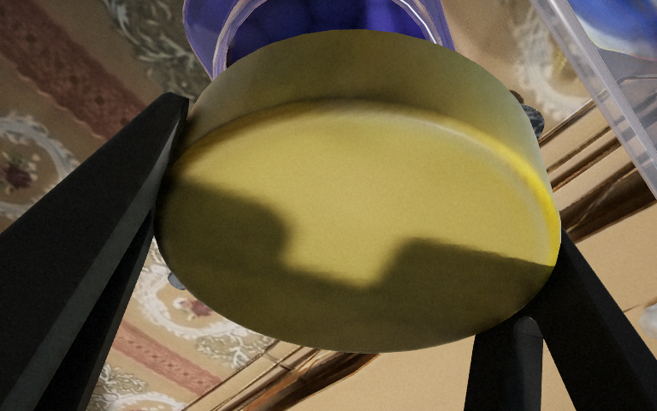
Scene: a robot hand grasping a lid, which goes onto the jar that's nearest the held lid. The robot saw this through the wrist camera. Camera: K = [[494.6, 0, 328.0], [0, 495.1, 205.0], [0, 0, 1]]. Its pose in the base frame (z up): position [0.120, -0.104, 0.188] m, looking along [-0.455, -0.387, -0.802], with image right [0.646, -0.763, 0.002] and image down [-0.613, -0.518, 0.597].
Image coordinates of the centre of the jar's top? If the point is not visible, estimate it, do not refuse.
[329, 96]
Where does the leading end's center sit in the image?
[354, 189]
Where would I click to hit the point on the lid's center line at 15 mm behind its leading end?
[349, 264]
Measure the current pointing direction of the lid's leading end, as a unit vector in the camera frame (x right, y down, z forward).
[0.08, -0.74, 0.67]
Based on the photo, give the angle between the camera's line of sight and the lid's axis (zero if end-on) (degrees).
46°
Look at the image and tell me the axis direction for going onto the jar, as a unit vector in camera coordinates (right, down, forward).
[0.00, -0.60, 0.80]
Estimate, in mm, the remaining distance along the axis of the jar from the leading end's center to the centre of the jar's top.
37 mm
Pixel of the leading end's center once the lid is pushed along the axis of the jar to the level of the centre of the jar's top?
[347, 96]
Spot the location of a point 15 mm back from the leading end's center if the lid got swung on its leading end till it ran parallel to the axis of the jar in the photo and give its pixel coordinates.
[359, 250]
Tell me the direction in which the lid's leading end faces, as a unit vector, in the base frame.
[0.21, 0.06, -0.98]
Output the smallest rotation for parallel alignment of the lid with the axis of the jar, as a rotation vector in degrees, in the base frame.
[-4, 12, 0]
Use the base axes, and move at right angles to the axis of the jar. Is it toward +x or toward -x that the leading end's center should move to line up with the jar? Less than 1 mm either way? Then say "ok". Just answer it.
-x
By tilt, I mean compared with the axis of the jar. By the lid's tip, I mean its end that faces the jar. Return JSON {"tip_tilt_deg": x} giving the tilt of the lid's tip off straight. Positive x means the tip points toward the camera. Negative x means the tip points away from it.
{"tip_tilt_deg": 11}
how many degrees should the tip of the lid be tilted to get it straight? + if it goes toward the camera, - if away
-11°
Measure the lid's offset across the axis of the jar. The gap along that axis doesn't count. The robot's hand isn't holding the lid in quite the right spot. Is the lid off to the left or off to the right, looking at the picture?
It's off to the right.
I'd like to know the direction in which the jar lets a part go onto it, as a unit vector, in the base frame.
[0.00, 0.00, -1.00]
